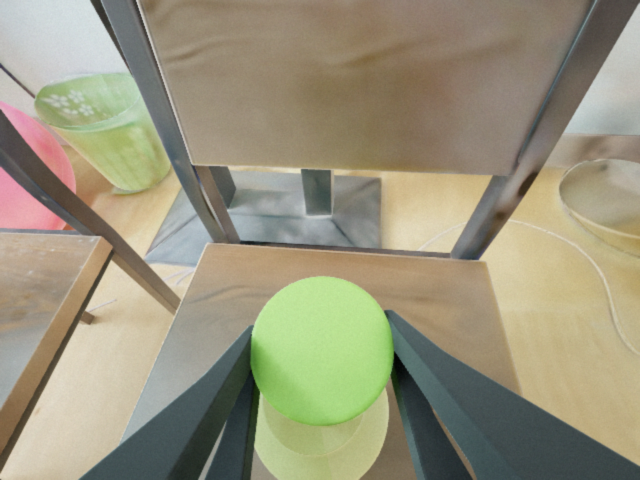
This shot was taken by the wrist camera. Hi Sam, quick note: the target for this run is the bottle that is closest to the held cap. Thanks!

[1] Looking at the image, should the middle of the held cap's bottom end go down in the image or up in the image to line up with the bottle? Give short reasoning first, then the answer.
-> Leading end at (323, 355), bottle at (313, 390)
Gap along the axis ≈ 7.3 mm
Pushed straight on, it lands at (324, 359)
Its miss has a component of 30.7 px up in the image
Scale that way ≈ 2.68 px/mm
Offset = 30.7 / 2.68 = 11.5 mm
Final answer: down

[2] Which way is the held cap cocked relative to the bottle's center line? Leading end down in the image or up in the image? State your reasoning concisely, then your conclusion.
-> Leading end at (323, 355)
20 mm back along its center line: (320, 342)
If it were straight, that would be at (321, 340)
The difference has a component of 1.9 px down in the image
At about 3.01 px/mm, that's 1.9 / 3.01 = 0.6 mm
Its rear end leans asin(0.6 / 20) = 2° that way, so its leading end points up in the image
Final answer: up

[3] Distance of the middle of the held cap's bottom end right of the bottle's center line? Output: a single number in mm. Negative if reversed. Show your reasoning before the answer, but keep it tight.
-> Leading end at (323, 355), bottle at (313, 390)
Gap along the axis ≈ 7.3 mm
Pushed straight on, it lands at (324, 359)
Its miss has a component of 11.1 px right
Scale that way ≈ 2.48 px/mm
Offset = 11.1 / 2.48 = 4.5 mm
Final answer: 4.5

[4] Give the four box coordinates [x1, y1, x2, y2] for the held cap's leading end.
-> [263, 297, 386, 427]

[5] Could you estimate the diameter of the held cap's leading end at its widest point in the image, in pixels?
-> 130 px

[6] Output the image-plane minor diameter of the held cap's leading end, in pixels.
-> 123 px

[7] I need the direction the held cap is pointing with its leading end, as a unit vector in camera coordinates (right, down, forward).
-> [0.06, 0.55, 0.83]
